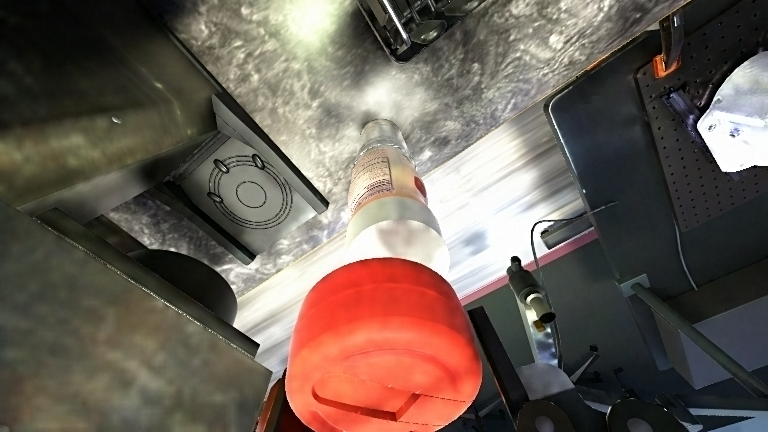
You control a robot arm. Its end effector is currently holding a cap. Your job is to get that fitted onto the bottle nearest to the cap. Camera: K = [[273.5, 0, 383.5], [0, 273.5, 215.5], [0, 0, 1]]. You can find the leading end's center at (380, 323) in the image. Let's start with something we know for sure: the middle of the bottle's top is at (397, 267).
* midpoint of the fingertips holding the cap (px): (387, 333)
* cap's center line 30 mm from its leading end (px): (384, 392)
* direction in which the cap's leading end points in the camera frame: [-0.06, -0.47, 0.88]
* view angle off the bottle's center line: 39 deg
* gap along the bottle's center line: 47 mm
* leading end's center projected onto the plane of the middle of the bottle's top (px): (378, 259)
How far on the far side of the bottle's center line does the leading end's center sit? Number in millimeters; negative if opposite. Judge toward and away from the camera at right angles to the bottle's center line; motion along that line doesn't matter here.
-7
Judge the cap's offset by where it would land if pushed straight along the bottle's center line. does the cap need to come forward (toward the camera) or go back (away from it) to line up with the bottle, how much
back, 7 mm
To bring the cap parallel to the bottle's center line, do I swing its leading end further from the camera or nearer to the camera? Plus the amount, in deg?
0 deg
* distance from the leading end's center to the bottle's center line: 13 mm
